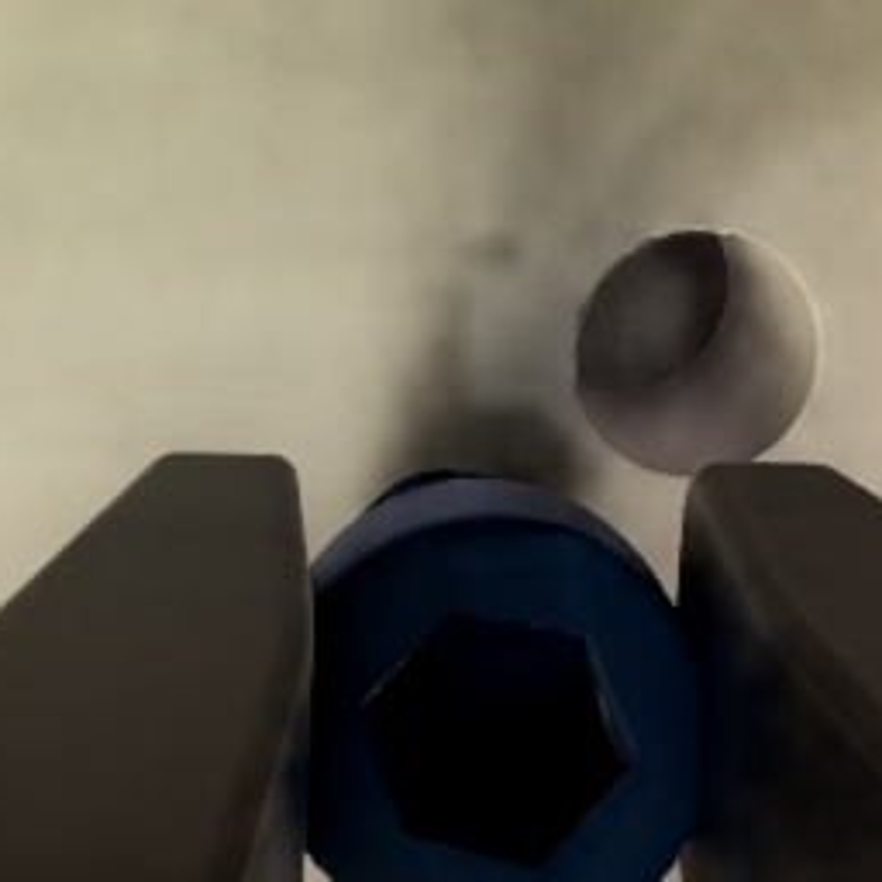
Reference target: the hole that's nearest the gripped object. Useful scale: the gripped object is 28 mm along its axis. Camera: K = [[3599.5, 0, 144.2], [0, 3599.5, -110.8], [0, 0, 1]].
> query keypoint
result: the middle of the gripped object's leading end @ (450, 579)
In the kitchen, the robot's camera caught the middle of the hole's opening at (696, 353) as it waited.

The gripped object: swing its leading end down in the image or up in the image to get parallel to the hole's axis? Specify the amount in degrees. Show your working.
Leading end at (450, 579)
20 mm back along its center line: (478, 682)
If it were straight, that would be at (552, 752)
The difference has a component of 69.7 px up in the image
At about 31.81 px/mm, that's 69.7 / 31.81 = 2.2 mm
Its tail end leans asin(2.2 / 20) = 6° that way, so its leading end points down in the image
Answer: up, 6°
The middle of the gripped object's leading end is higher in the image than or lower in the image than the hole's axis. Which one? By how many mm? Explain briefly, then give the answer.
Leading end at (450, 579), hole at (696, 353)
Gap along the axis ≈ 1.7 mm
Pushed straight in, it lands at (443, 566)
Its miss has a component of 209.0 px down in the image
Scale that way ≈ 26.75 px/mm
Offset = 209.0 / 26.75 = 7.8 mm
Answer: lower, 7.8 mm
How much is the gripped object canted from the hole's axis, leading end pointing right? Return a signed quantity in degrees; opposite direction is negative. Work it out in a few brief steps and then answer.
Leading end at (450, 579)
20 mm back along its center line: (478, 682)
If it were straight, that would be at (552, 752)
The difference has a component of 72.7 px left
At about 32.17 px/mm, that's 72.7 / 32.17 = 2.3 mm
Its tail end leans asin(2.3 / 20) = 7° that way, so its leading end points right
Answer: 7
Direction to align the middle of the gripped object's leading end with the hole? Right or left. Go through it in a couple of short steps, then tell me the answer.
Leading end at (450, 579), hole at (696, 353)
Gap along the axis ≈ 1.7 mm
Pushed straight in, it lands at (443, 566)
Its miss has a component of 250.7 px left
Scale that way ≈ 26.87 px/mm
Offset = 250.7 / 26.87 = 9.3 mm
Answer: right
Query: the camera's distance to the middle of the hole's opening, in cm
13.5 cm
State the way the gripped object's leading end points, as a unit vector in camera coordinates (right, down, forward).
[0.04, 0.03, 1.00]
